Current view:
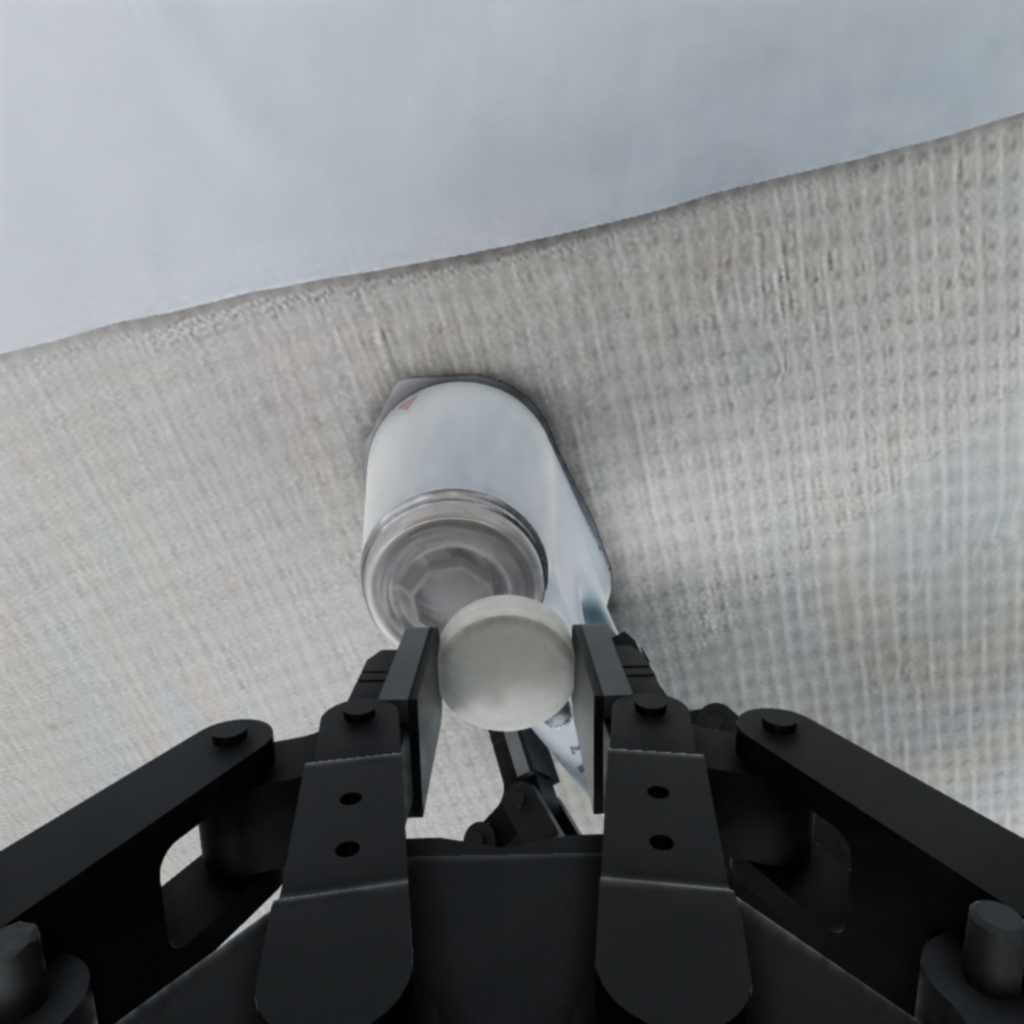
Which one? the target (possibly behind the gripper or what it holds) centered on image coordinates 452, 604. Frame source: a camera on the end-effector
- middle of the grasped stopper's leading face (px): (505, 653)
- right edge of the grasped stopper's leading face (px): (573, 655)
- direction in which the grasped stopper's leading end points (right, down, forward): [-0.02, -0.40, 0.92]
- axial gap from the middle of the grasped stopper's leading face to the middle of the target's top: 41.1 mm
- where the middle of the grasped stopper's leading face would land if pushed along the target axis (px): (503, 566)
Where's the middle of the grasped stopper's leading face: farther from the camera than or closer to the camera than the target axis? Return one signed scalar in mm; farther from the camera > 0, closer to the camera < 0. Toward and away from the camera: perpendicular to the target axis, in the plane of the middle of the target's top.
-12.7
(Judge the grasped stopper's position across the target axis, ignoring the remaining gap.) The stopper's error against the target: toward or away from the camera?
Toward
